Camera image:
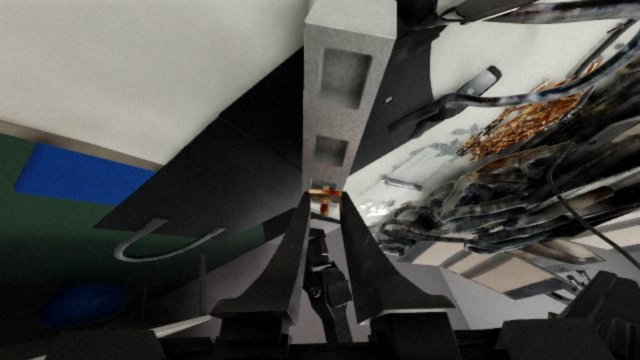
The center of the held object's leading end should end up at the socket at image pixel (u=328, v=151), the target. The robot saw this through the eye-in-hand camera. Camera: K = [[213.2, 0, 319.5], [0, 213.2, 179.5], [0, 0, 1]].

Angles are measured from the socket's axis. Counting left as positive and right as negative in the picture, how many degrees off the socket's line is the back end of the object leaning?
-8°
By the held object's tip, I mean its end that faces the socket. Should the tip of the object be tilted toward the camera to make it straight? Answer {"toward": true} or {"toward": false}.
{"toward": false}
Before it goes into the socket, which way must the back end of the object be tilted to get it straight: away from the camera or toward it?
The back end must be tilted 15° toward the camera.
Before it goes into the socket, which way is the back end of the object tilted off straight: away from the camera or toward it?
The back end is tilted 15° away from the camera.
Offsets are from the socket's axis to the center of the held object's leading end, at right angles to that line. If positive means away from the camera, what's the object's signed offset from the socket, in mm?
+17.7 mm
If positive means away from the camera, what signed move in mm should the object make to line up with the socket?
-17.7 mm
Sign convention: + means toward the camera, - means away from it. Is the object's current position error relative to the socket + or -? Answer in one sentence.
The error is -.
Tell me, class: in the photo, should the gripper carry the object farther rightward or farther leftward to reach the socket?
It should carry it farther leftward.
